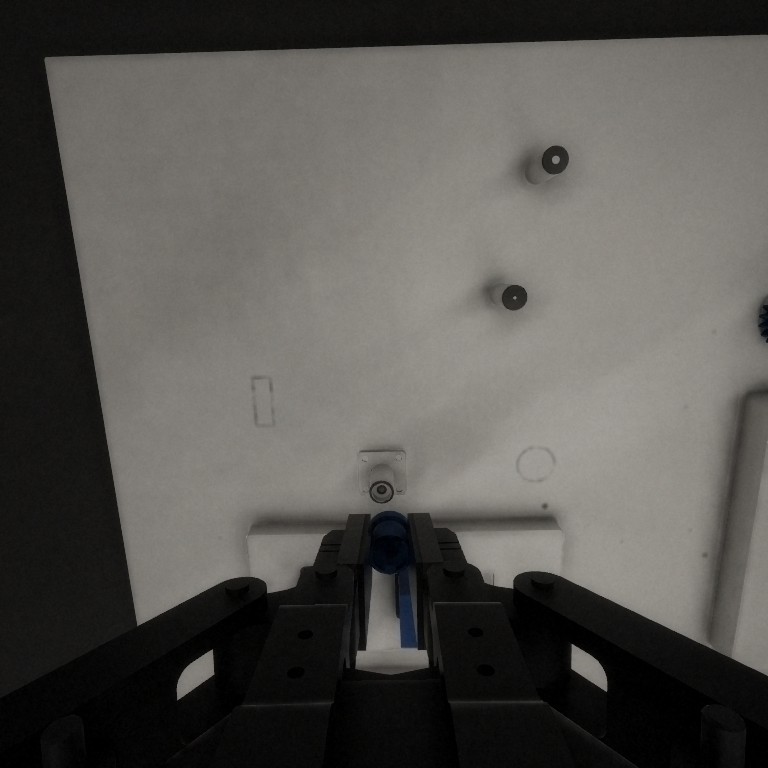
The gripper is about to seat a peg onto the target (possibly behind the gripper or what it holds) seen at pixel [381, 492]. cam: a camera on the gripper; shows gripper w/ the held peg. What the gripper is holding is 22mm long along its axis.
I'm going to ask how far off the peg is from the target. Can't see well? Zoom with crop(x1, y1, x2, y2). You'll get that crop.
crop(300, 460, 460, 620)
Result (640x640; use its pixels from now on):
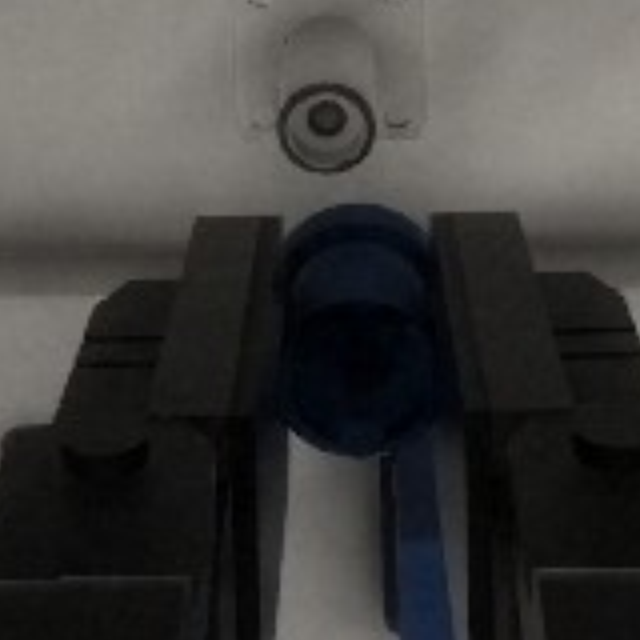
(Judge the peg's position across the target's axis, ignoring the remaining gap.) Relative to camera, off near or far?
Far
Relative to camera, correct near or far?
Near
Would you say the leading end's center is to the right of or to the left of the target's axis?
Right
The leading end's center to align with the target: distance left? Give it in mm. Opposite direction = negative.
3
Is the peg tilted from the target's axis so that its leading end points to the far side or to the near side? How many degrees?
1 degree to the far side
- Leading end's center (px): (357, 279)
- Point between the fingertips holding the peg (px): (360, 373)
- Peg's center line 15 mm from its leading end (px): (359, 382)
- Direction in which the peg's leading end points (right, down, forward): [0.00, -0.22, 0.98]
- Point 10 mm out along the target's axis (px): (324, 187)
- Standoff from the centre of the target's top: 7 mm
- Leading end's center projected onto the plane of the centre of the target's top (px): (357, 235)
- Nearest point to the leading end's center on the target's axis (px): (325, 170)
